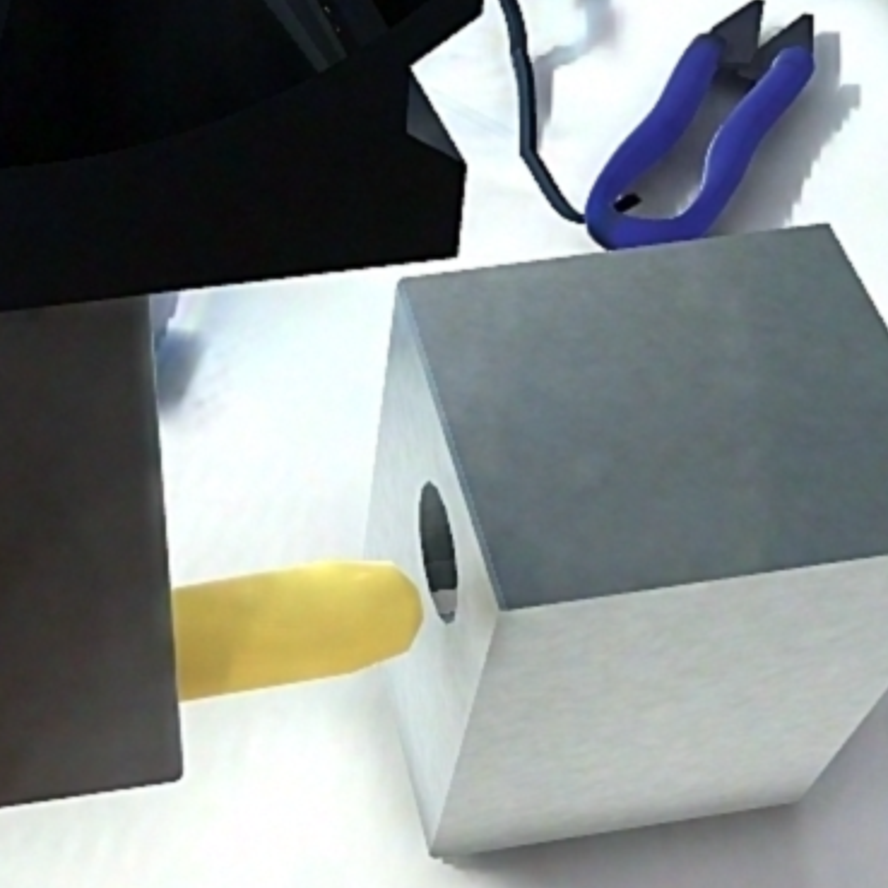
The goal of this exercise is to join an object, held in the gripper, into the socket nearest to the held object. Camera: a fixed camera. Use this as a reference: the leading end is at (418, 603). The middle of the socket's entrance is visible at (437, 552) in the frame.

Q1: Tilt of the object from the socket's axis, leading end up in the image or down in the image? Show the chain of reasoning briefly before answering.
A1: Leading end at (418, 603)
20 mm back along its center line: (218, 638)
If it were straight, that would be at (218, 632)
The difference has a component of 5.6 px down in the image
At about 10.21 px/mm, that's 5.6 / 10.21 = 0.5 mm
Its back end leans asin(0.5 / 20) = 1° that way, so its leading end points up in the image
Final answer: up

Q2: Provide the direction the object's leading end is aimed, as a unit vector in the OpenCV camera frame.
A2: [0.98, -0.17, 0.06]

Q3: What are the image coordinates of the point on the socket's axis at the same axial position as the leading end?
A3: (406, 557)

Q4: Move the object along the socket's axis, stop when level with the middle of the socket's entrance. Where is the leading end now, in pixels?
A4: (450, 599)

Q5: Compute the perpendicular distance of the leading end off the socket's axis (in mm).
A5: 5.3

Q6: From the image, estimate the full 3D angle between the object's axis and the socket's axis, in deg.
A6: 2
